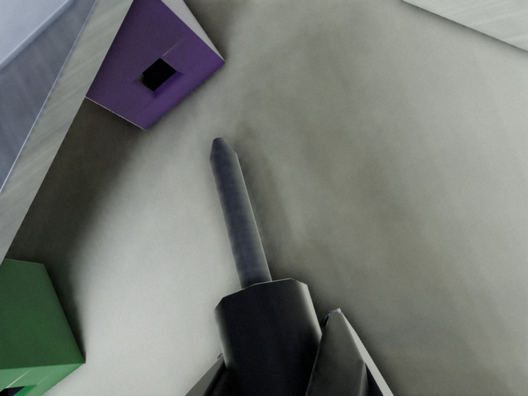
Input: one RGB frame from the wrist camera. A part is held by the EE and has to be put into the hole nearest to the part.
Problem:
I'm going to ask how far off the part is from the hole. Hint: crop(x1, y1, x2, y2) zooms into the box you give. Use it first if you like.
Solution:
crop(60, 20, 370, 330)
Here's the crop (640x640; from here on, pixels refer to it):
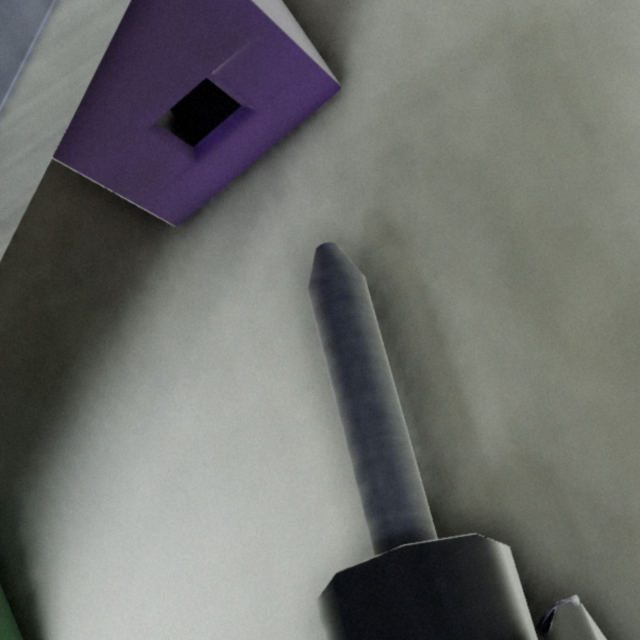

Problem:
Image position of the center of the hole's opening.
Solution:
(201, 117)

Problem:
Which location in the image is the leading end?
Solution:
(326, 246)

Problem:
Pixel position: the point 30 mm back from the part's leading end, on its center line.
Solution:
(414, 578)

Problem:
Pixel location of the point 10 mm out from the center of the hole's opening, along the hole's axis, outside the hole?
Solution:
(248, 196)

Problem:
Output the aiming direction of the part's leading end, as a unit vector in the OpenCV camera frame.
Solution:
[-0.26, -0.88, 0.41]

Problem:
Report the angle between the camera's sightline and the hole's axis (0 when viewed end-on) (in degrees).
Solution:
51°

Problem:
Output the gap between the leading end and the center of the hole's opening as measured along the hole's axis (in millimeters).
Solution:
17.9 mm

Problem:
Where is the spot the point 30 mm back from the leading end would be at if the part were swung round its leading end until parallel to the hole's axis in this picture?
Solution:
(506, 538)

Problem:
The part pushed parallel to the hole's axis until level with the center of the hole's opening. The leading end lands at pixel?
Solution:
(237, 102)

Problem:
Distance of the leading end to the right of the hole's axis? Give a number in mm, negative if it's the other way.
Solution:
3.5

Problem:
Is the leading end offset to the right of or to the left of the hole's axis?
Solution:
Right

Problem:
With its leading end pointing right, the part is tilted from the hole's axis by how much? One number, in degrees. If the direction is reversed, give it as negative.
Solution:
15

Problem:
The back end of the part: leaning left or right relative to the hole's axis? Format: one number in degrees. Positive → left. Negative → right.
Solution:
15
